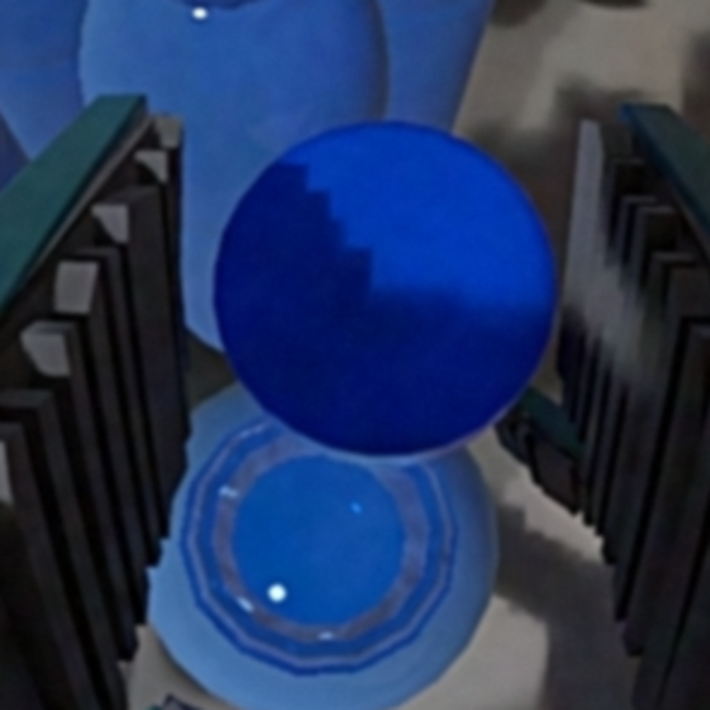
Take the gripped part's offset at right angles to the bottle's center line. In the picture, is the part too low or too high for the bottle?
It's too high in the picture.
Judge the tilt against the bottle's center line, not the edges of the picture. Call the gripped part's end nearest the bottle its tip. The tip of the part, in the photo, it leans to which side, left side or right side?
right
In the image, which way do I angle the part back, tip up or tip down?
Tip down
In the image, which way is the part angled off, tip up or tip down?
Tip up
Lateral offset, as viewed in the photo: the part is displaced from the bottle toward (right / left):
Right
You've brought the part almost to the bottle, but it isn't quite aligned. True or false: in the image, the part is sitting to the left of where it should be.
False
